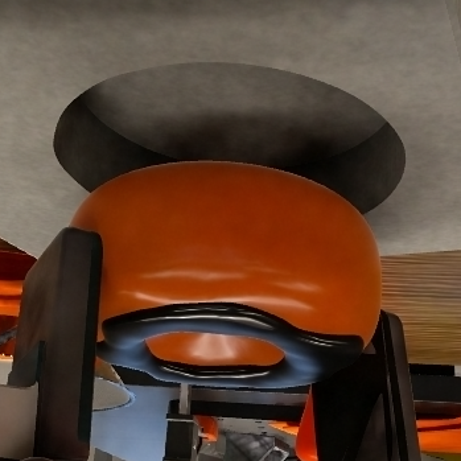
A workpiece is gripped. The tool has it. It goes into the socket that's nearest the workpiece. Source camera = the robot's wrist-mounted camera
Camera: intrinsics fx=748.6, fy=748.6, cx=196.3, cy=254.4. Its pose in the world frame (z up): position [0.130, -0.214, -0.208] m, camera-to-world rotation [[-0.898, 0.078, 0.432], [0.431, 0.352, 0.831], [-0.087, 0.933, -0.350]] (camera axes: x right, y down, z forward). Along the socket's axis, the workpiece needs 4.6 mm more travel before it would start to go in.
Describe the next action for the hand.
Move the workpiece 15.6 mm closer to the camera. Then slide it straight in.
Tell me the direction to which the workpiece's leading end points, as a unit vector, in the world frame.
[0.02, 0.02, -1.00]
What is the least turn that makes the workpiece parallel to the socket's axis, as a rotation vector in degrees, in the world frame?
[-1, 1, 0]
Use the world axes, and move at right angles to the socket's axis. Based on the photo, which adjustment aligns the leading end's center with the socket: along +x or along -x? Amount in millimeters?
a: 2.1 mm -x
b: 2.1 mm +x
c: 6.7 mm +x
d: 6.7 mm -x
d
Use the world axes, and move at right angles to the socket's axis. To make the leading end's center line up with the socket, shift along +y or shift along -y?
-y
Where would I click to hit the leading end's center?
[223, 226]
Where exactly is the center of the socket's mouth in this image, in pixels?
[228, 168]
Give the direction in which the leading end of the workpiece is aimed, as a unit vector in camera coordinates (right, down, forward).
[0.08, -0.92, 0.38]
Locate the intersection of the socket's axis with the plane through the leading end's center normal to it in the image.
[226, 191]
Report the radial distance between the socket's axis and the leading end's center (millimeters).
15.6 mm
